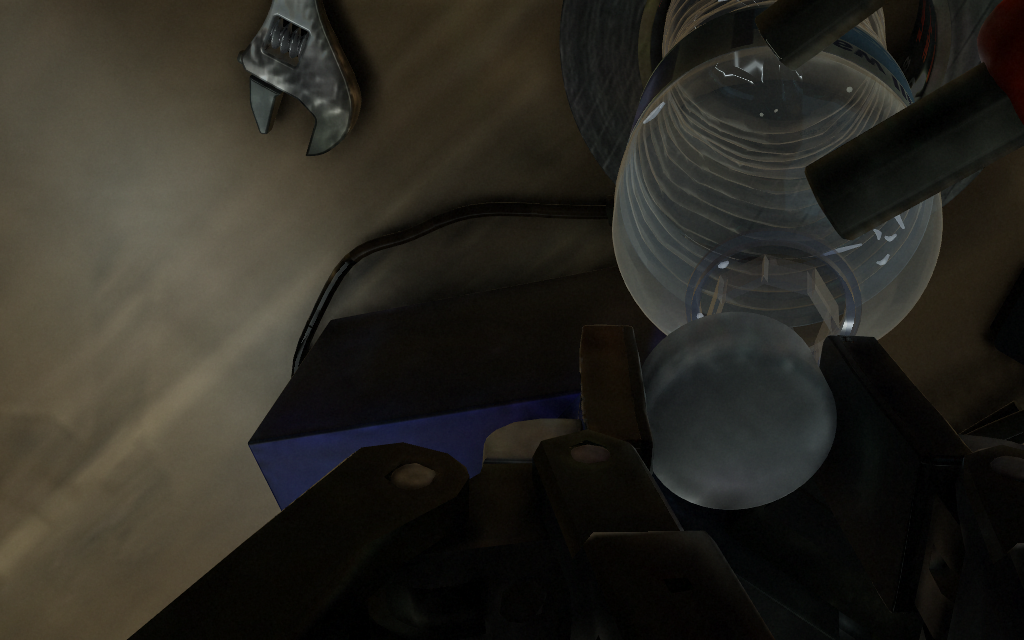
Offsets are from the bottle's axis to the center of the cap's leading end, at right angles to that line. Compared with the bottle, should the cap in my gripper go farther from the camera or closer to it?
It should go farther from the camera.
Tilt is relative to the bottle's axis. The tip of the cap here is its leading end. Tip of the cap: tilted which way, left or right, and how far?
12° to the left
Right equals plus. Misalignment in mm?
-5.9 mm
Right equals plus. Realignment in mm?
5.9 mm
